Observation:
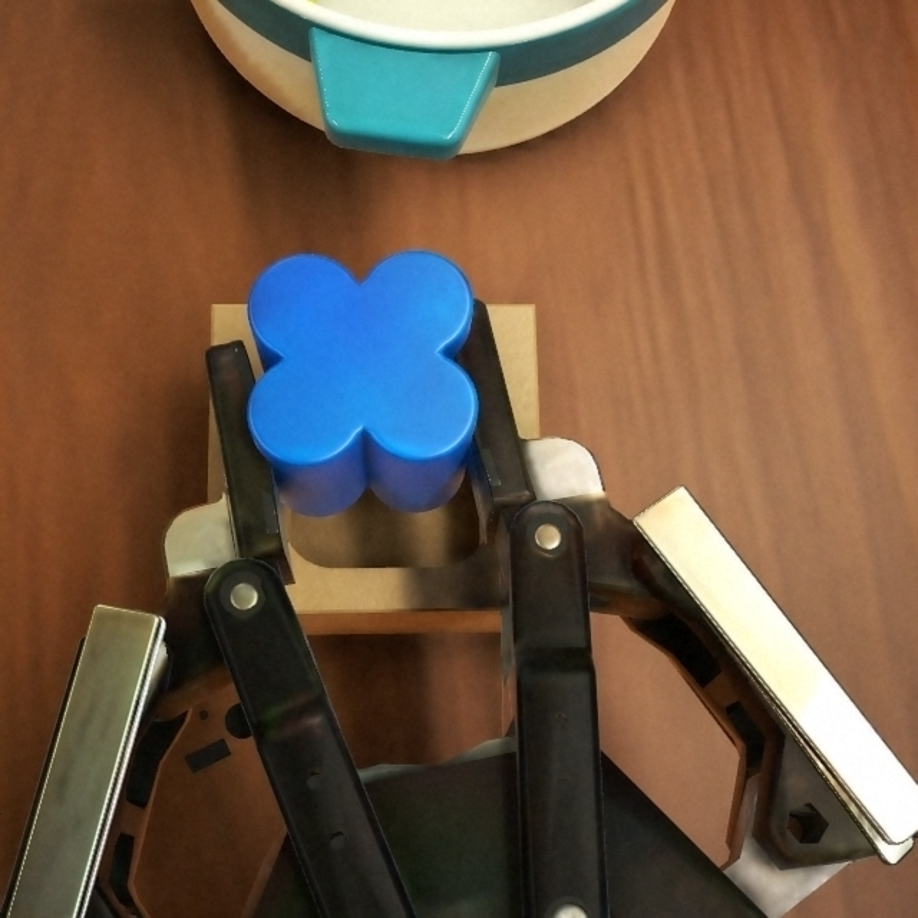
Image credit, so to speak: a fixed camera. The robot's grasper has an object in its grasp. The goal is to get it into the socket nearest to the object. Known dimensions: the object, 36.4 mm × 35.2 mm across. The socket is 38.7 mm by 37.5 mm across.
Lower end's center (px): (366, 423)
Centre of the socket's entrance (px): (386, 468)
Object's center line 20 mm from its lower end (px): (364, 392)
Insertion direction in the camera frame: [-0.06, 0.22, 0.97]
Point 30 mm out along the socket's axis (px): (387, 429)
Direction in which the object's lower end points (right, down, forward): [-0.05, 0.24, 0.97]

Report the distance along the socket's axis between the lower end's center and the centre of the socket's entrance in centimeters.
Unclear when looking along the axis: roughly 0.10 to 2.70 cm. A look from the side would help.
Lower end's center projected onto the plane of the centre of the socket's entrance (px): (366, 429)
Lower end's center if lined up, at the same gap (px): (386, 463)
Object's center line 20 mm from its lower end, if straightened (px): (365, 394)

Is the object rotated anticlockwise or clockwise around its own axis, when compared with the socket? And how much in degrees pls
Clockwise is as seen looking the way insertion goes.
2 degrees anticlockwise

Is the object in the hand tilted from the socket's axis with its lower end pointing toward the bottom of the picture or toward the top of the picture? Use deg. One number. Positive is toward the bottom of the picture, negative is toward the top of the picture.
1

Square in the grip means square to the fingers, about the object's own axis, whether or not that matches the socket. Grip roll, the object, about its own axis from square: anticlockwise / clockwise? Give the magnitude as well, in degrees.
9 degrees clockwise

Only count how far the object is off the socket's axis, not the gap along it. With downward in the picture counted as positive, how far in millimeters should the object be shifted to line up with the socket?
+7.6 mm

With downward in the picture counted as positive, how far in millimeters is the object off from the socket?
-7.6 mm
